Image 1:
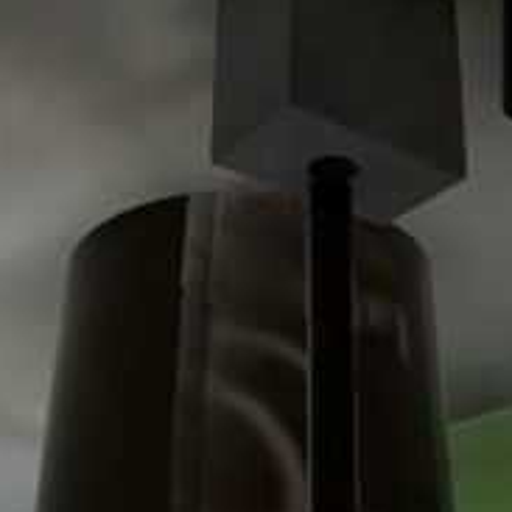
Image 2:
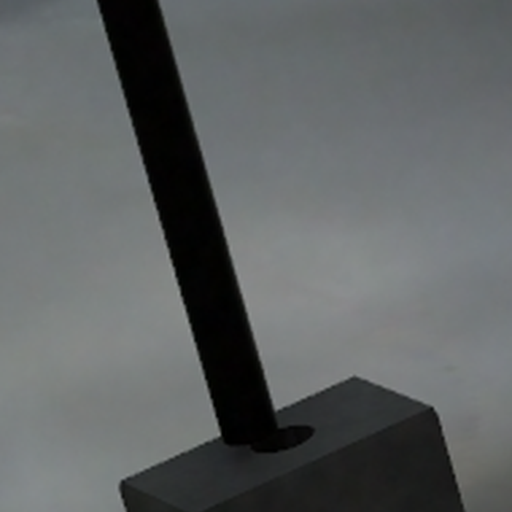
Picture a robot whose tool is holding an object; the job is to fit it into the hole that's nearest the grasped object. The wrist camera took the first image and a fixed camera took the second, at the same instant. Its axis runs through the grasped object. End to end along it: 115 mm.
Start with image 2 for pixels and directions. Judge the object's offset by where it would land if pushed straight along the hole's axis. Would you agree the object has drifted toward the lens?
No
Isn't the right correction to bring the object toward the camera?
Yes
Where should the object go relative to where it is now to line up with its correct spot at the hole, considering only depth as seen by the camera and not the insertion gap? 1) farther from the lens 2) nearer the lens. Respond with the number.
2
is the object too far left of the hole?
yes
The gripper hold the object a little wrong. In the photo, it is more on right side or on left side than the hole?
Left side
